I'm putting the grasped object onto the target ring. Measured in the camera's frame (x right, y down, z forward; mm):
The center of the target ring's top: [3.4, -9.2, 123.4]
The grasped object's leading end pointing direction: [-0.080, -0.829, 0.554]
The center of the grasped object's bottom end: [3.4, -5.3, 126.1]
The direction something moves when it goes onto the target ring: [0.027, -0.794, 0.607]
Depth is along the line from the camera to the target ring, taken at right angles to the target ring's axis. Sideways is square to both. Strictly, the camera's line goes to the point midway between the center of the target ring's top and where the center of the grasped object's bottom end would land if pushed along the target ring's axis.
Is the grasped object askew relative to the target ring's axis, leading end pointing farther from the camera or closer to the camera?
Closer
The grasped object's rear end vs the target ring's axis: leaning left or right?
Right
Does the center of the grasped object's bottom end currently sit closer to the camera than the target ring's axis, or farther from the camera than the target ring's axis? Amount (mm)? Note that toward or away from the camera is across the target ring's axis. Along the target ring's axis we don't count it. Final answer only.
4.5 mm farther
